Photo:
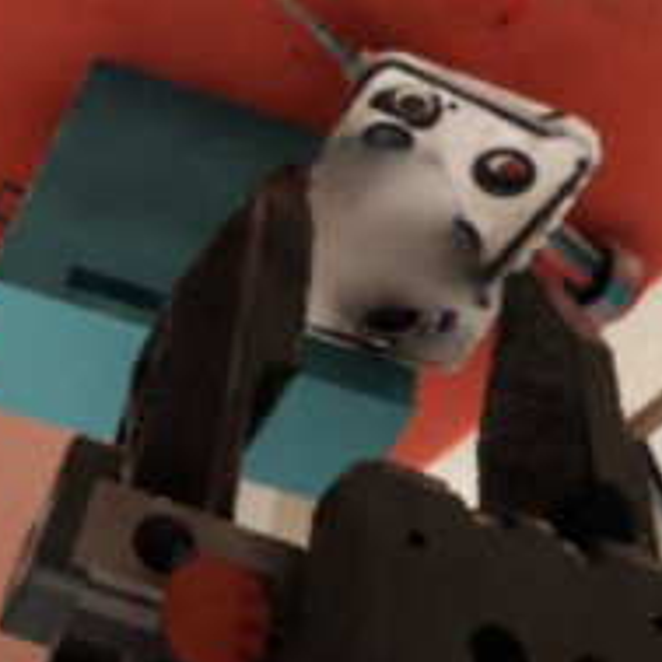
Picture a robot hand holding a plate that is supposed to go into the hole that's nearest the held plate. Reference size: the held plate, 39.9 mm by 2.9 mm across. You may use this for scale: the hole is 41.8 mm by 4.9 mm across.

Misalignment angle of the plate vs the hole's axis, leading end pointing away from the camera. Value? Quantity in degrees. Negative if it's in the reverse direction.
1

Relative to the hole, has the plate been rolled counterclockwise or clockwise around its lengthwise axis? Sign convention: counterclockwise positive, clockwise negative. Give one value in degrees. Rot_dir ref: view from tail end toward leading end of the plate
1

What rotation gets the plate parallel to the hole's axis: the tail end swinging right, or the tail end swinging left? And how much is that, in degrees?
Left, 1°

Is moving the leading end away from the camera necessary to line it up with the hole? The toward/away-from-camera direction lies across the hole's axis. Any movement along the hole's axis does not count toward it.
No

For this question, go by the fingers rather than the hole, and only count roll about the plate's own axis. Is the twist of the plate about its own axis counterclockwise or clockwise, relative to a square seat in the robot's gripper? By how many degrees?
0°

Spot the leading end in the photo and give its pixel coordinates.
(351, 343)

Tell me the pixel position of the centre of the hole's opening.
(185, 310)

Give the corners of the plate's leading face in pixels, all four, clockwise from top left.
(258, 308), (443, 365), (442, 377), (255, 320)

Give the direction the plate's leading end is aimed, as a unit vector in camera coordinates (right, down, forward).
[-0.37, 0.70, 0.62]

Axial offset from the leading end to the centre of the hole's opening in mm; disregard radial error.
1.7 mm

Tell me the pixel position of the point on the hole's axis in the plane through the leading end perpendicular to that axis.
(187, 304)

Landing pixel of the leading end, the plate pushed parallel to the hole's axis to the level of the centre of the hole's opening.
(348, 348)
